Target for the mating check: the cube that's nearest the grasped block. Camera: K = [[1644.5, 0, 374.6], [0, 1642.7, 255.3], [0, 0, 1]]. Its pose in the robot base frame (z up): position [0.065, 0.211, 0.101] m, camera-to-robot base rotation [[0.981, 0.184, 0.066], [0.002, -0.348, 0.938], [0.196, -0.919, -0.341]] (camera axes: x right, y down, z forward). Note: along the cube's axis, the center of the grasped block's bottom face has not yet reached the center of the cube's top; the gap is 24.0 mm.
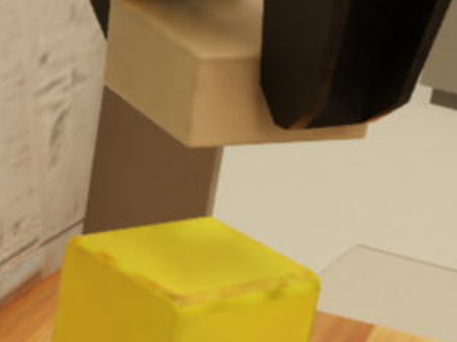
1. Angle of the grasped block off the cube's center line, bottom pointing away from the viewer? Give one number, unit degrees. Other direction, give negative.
1
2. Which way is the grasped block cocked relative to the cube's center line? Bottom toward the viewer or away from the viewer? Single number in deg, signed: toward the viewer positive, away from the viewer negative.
-1
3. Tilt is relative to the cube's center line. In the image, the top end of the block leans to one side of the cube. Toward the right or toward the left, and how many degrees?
Toward the left, 3°
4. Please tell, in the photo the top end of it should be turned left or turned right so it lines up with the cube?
right
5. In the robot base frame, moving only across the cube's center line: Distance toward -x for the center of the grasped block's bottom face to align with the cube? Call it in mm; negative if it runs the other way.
1.7
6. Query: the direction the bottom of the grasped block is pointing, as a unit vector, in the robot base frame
[0.05, 0.02, -1.00]
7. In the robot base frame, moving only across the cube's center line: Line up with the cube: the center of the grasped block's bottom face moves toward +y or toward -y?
+y
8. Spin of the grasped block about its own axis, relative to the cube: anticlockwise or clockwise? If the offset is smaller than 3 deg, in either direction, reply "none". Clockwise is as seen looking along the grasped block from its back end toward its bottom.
Clockwise
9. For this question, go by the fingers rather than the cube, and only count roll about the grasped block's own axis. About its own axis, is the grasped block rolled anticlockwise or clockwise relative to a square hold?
Clockwise
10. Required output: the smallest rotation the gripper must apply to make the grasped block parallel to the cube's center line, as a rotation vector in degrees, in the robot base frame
[-1, 3, 0]
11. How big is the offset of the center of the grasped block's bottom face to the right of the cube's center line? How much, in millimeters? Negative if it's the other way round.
1.6
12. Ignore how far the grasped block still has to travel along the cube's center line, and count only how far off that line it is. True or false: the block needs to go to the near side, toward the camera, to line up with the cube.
False
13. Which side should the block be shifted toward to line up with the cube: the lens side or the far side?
the far side
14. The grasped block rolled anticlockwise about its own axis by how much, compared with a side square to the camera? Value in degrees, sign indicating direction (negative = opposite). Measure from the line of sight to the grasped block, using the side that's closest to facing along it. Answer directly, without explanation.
30
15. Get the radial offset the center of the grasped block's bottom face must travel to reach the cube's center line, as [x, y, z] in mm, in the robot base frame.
[-1.7, 2.2, 0.0]
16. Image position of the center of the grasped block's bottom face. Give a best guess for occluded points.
(232, 112)
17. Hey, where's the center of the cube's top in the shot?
(197, 252)
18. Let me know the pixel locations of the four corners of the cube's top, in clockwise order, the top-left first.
(67, 230), (212, 211), (325, 275), (180, 300)
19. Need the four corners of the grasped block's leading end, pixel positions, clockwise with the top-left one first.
(101, 84), (270, 79), (367, 140), (188, 149)
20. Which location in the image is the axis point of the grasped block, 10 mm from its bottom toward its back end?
(240, 47)
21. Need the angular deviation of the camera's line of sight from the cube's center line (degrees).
69
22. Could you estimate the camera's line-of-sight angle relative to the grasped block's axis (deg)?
73
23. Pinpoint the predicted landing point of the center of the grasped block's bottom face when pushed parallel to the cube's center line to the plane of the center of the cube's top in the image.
(206, 259)
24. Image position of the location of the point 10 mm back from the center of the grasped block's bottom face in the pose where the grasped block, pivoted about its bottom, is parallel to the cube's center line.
(243, 47)
